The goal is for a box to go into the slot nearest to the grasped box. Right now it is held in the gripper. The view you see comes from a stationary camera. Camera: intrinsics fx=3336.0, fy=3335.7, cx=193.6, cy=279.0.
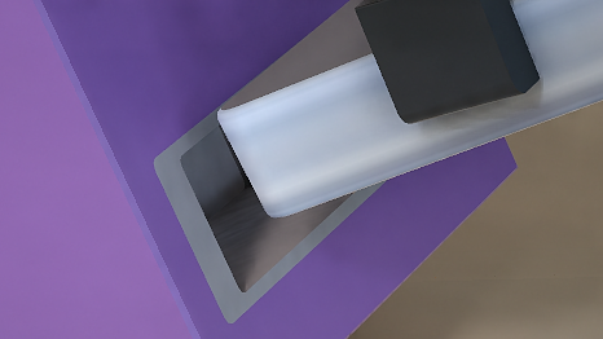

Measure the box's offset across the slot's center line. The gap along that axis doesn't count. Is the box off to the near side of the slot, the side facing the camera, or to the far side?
near
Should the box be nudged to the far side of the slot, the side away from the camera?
Yes
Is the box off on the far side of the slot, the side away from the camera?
No
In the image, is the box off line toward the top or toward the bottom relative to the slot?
Toward the top
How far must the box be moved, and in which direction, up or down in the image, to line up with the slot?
6 mm down
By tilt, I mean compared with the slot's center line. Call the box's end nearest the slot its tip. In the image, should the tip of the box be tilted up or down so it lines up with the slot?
up
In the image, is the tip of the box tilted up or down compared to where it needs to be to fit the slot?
down
